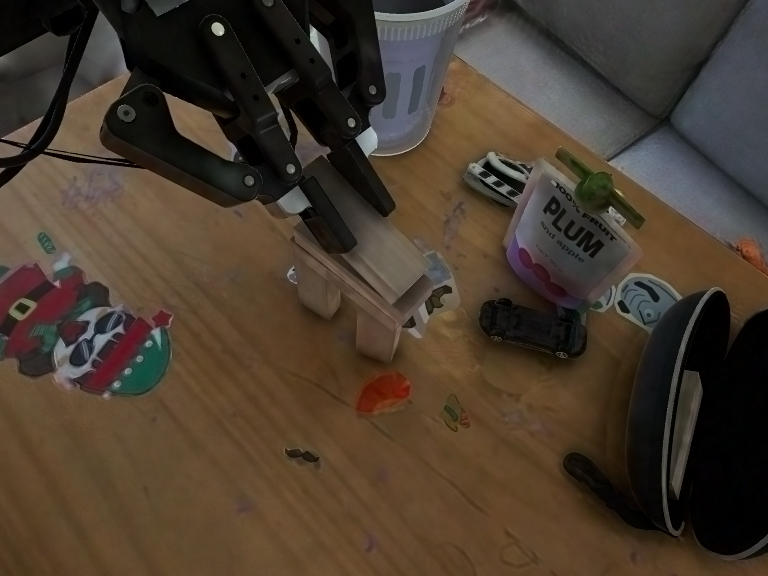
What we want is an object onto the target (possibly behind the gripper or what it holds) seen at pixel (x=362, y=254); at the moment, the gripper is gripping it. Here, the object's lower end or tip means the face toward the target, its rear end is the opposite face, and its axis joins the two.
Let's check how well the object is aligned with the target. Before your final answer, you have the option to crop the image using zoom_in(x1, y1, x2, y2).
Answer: zoom_in(250, 160, 500, 410)
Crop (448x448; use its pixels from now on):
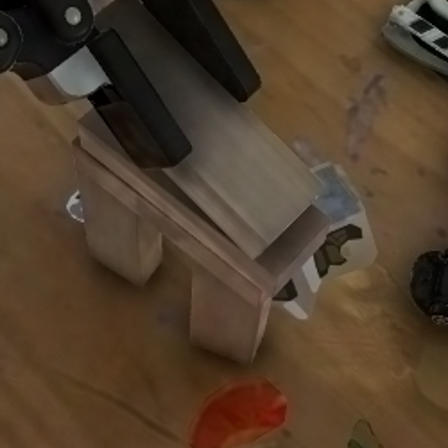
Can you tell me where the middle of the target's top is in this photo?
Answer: (202, 168)
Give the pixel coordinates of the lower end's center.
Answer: (184, 136)
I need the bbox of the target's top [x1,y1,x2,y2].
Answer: [74, 67, 334, 280]
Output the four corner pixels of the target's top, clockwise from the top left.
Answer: (74, 119), (134, 67), (334, 218), (277, 280)
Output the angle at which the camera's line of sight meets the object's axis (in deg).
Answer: 27.4
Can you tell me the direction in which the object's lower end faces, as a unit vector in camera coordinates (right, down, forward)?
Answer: [-0.26, 0.32, 0.91]
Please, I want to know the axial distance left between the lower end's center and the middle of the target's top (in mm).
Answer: 12.2
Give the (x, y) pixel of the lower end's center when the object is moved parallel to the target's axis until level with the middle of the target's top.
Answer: (184, 159)
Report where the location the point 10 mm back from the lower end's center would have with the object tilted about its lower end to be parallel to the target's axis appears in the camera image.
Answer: (185, 115)
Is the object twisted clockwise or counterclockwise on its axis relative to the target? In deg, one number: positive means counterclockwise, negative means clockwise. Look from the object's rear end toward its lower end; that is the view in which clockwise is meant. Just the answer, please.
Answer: -1.4
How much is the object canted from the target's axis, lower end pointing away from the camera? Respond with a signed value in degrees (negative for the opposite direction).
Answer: +7.5
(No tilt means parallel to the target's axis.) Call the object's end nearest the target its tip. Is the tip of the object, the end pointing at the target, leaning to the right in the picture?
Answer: No
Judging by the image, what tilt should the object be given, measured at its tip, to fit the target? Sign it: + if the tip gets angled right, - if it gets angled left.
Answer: 11.5°
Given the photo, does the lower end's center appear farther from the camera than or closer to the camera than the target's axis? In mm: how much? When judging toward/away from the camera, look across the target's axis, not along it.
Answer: 2.9 mm farther
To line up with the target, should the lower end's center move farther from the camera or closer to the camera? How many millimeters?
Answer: 2.9 mm closer
